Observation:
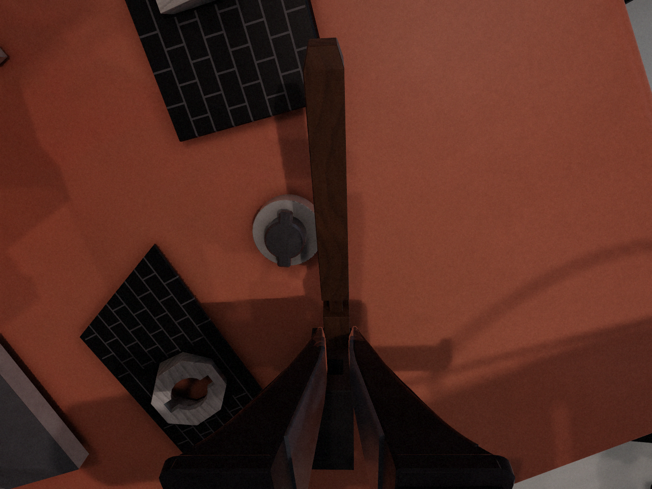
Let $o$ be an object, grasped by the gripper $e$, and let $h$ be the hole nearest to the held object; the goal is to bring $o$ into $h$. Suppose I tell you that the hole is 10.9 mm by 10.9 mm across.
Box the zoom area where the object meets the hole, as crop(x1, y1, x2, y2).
crop(220, 220, 430, 430)
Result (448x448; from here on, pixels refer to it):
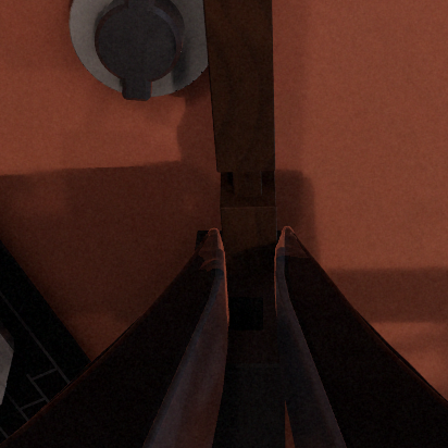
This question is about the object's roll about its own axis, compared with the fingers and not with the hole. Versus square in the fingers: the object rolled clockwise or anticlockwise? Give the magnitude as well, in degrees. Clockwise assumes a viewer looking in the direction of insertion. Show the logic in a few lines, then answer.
Across its leading end, its midline runs from [225, 254] to [276, 252]
Square in the fingers, that would run from [225, 253] to [276, 253]
So it's rolled about 1° anticlockwise
Answer: Anticlockwise, 1°
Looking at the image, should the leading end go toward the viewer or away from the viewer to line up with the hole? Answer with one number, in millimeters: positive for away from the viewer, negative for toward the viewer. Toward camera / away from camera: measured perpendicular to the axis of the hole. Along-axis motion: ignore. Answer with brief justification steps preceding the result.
Leading end at [251, 253], hole at [237, 313]
Gap along the axis ≈ 21.6 mm
Pushed straight in, it lands at [253, 342]
Its miss has a component of 29.4 px toward the viewer
Scale that way ≈ 3.16 px/mm
Offset = 29.4 / 3.16 = 9.3 mm
Answer: 9.3
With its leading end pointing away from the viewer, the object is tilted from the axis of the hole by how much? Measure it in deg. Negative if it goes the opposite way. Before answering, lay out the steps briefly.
If it were straight, the object would be seen about 55° from end-on
It's seen about 37° from end-on
Its rear end leans 55 - 37 = 18° toward the viewer, so its leading end points away from the viewer
Answer: 18
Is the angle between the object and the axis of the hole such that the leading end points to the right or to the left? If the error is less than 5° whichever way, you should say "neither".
neither
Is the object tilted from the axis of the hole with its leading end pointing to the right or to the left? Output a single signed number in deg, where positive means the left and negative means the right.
-1
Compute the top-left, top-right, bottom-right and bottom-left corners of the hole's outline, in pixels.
[213, 297], [263, 297], [263, 330], [210, 330]
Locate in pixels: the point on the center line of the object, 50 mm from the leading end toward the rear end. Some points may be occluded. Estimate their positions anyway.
[241, 58]
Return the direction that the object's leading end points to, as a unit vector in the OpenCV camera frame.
[0.05, 0.77, 0.64]
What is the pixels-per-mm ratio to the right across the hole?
4.7
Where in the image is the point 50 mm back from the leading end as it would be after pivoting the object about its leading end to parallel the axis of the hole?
[245, 11]
